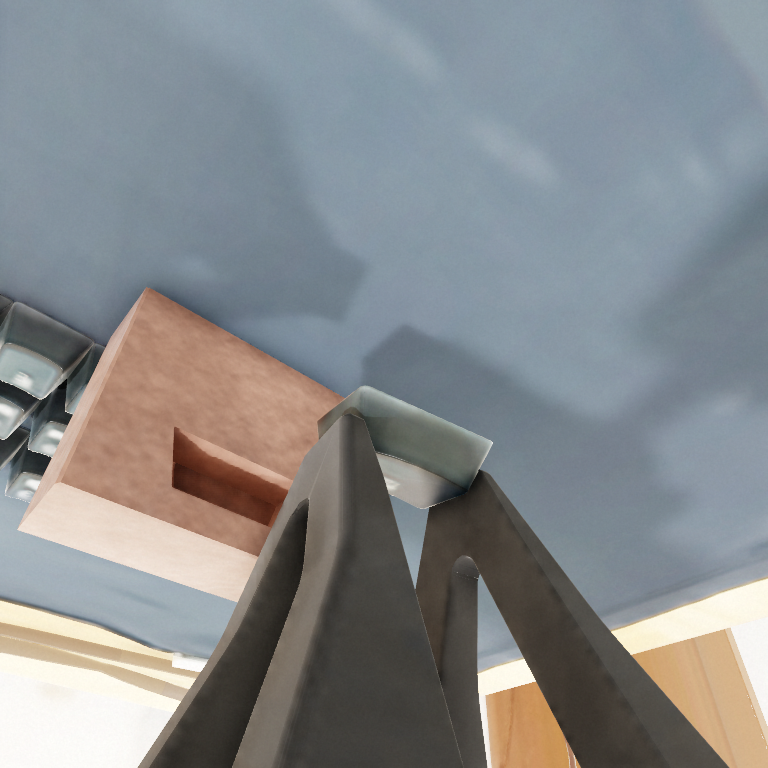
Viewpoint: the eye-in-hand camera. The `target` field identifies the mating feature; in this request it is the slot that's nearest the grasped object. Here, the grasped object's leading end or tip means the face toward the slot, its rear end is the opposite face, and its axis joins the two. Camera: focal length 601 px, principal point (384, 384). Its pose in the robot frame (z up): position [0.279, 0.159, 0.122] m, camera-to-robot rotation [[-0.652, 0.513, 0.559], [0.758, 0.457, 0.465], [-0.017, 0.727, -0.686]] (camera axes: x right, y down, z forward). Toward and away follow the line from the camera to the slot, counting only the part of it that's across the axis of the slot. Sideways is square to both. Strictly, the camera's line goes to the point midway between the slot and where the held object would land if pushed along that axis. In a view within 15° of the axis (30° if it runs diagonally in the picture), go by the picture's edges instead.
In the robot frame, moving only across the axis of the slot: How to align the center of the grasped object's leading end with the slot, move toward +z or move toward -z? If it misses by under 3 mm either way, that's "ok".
ok
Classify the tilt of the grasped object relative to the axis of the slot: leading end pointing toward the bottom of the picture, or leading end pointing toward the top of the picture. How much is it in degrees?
1° up
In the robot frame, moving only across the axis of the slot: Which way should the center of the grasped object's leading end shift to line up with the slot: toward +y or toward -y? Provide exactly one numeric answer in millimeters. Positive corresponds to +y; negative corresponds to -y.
-16.6
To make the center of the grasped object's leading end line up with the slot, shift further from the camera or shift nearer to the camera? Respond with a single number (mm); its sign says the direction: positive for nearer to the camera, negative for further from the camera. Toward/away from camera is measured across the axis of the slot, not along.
9.6
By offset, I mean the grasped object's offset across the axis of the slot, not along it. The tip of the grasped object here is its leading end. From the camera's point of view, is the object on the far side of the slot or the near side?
The far side
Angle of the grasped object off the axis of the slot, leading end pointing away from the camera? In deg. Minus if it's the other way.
13
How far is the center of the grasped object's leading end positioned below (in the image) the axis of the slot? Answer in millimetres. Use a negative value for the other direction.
13.5
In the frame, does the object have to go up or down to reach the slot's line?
It has to go up in the frame.
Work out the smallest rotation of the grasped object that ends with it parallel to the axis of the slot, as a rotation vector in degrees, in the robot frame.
[0, -11, -7]
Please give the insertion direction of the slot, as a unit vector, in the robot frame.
[1.00, 0.00, 0.00]
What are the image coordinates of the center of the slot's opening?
(237, 483)
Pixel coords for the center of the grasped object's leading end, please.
(374, 469)
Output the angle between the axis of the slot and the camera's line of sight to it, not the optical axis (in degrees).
40
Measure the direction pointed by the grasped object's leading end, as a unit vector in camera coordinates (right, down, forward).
[-0.53, 0.42, 0.73]
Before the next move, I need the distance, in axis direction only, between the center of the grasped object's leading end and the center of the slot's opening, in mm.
22.3
